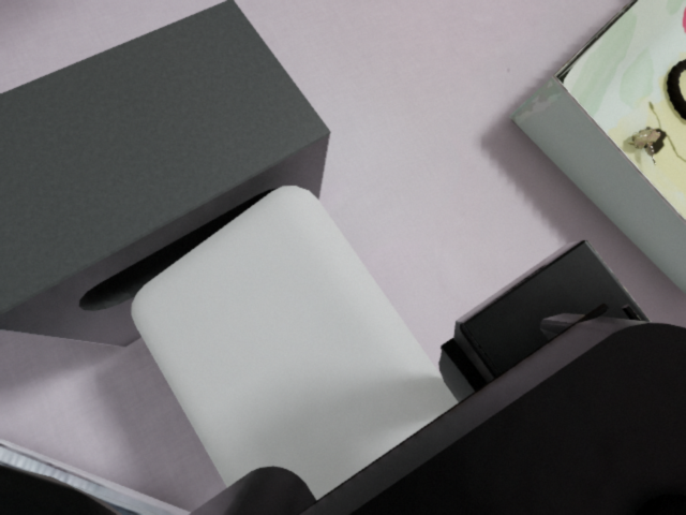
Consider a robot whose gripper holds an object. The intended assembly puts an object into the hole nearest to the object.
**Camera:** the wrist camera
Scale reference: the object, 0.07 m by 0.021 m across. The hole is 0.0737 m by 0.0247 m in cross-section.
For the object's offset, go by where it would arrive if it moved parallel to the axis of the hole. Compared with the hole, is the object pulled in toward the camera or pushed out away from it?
Pulled in
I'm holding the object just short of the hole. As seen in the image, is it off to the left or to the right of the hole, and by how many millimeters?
To the right, 7.0 mm
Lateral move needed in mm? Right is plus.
-7.0 mm
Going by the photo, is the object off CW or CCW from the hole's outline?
It's off 19° CCW.
